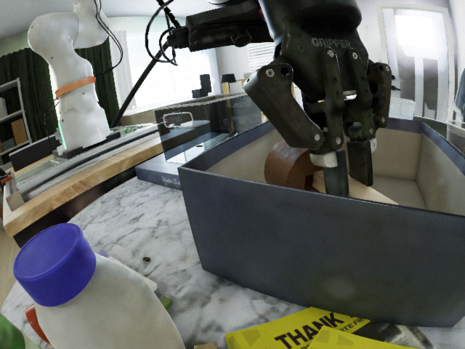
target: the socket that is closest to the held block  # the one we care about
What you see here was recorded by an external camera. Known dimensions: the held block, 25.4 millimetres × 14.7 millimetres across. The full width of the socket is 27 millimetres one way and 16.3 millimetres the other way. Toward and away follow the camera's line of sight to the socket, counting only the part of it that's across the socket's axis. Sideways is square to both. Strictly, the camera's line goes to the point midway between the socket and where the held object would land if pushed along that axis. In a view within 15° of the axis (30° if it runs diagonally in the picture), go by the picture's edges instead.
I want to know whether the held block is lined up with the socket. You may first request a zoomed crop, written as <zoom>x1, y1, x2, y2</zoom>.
<zoom>280, 120, 380, 220</zoom>
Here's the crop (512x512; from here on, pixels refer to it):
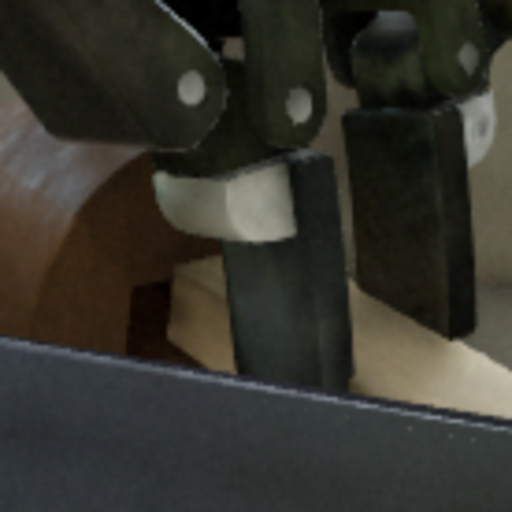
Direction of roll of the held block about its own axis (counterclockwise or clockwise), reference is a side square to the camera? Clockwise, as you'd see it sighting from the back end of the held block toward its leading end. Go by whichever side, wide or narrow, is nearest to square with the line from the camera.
Counterclockwise
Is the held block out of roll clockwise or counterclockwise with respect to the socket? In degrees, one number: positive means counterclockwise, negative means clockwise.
3
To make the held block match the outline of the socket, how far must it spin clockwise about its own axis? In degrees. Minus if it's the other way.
3
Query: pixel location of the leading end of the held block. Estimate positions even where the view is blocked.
(223,288)
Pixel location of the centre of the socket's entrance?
(186,315)
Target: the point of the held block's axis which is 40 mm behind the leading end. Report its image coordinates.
(376,385)
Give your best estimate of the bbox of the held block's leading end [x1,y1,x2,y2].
[166, 239, 277, 340]
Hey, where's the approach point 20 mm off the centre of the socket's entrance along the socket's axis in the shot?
(254,361)
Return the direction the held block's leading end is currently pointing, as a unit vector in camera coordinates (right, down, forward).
[-0.30, -0.37, 0.88]
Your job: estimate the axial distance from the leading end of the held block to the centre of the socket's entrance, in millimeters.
3 mm
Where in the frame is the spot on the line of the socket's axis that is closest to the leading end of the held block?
(197,323)
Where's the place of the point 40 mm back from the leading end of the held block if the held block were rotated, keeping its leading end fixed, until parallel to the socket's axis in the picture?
(375,383)
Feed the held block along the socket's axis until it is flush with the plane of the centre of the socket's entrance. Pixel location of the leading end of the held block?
(211,282)
